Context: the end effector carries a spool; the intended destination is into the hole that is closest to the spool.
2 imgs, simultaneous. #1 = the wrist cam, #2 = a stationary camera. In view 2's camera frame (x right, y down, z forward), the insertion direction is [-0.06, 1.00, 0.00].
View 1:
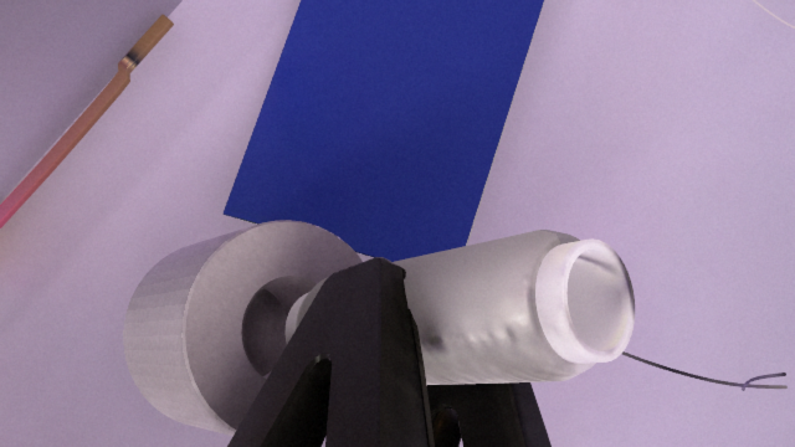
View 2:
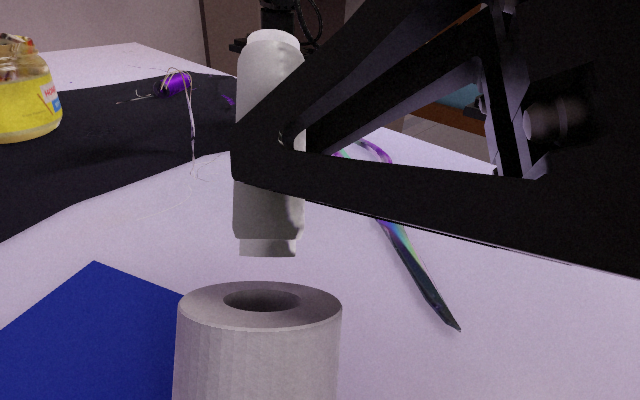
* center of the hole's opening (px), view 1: [293, 330]
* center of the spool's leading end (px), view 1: [320, 332]
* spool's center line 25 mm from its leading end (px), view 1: [415, 321]
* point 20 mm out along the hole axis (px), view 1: [347, 328]
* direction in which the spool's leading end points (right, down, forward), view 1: [-0.63, 0.17, 0.75]
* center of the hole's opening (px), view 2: [263, 299]
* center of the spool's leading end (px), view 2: [267, 256]
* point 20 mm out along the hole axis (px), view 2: [268, 222]
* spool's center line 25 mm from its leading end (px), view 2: [270, 160]
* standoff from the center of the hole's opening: 0.0113 m
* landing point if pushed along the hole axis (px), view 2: [264, 299]
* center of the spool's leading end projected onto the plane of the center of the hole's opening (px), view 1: [291, 333]

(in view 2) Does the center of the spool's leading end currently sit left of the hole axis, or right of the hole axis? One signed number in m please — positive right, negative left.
0.0004

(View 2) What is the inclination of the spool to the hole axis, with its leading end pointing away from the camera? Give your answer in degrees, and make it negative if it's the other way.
-6

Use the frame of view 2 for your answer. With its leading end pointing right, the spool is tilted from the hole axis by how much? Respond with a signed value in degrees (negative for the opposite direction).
2

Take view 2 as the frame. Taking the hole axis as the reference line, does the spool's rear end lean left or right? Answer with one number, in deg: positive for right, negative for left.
-2
